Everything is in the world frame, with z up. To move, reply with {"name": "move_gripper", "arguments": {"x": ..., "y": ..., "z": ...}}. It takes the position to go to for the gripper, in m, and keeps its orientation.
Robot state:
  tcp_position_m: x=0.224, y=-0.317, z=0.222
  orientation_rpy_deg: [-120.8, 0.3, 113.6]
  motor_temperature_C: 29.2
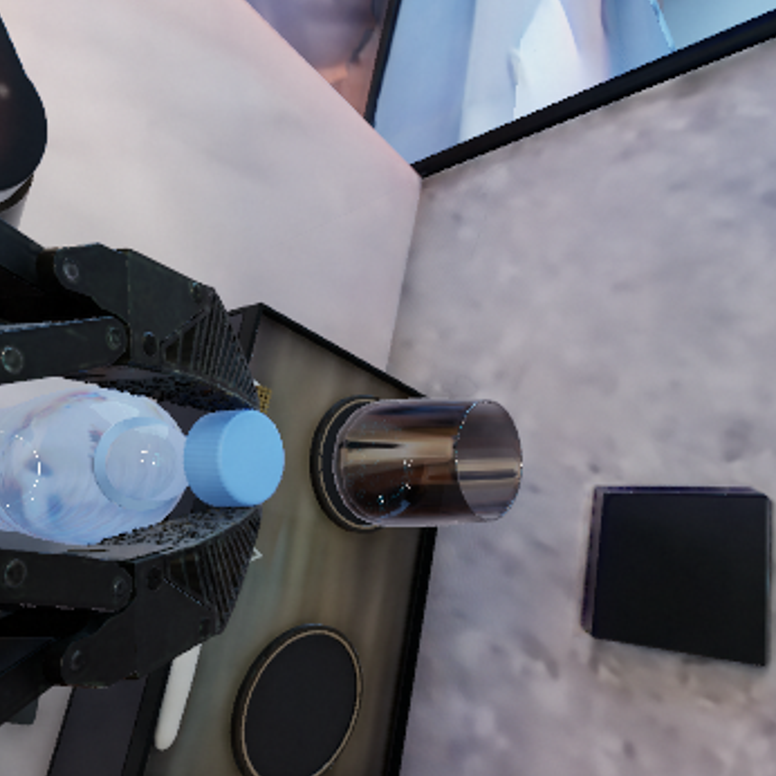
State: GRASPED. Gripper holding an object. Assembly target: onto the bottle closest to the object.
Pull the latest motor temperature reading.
29.2 C

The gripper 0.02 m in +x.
{"name": "move_gripper", "arguments": {"x": 0.244, "y": -0.317, "z": 0.222}}

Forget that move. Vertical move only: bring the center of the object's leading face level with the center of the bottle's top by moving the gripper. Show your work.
Now at x=0.224, y=-0.317, z=0.222
Move by x=0.000, y=0.000, z=-0.022
x: 0.224 + 0.000 = 0.224
y: -0.317 + 0.000 = -0.317
z: 0.222 - 0.022 = 0.200
Final answer: {"name": "move_gripper", "arguments": {"x": 0.224, "y": -0.317, "z": 0.200}}
